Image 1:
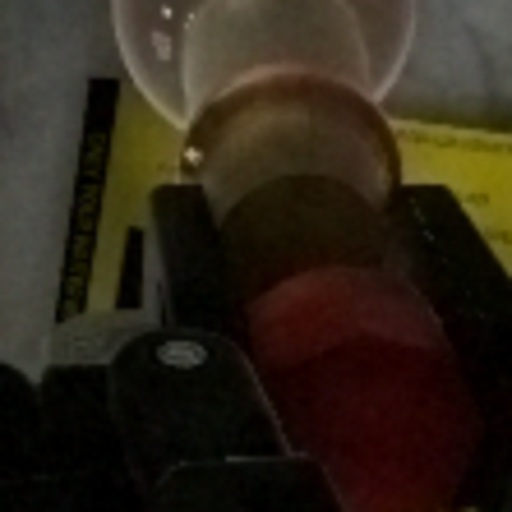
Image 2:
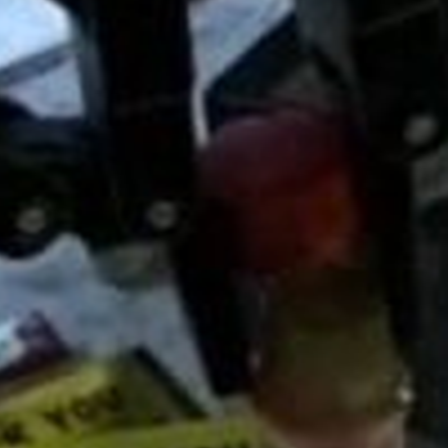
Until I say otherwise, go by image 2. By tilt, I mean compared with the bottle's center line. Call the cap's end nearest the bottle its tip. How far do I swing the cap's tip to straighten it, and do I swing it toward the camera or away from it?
4°, toward the camera
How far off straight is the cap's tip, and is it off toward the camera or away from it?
4°, away from the camera
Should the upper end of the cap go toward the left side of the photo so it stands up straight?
No
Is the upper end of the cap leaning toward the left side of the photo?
Yes
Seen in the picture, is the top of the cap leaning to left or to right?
left
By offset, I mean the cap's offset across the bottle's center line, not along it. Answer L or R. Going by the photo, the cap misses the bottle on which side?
L
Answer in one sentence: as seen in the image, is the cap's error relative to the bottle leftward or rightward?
Its error is leftward.
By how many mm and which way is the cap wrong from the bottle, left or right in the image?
6.1 mm left
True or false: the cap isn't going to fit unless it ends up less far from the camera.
True
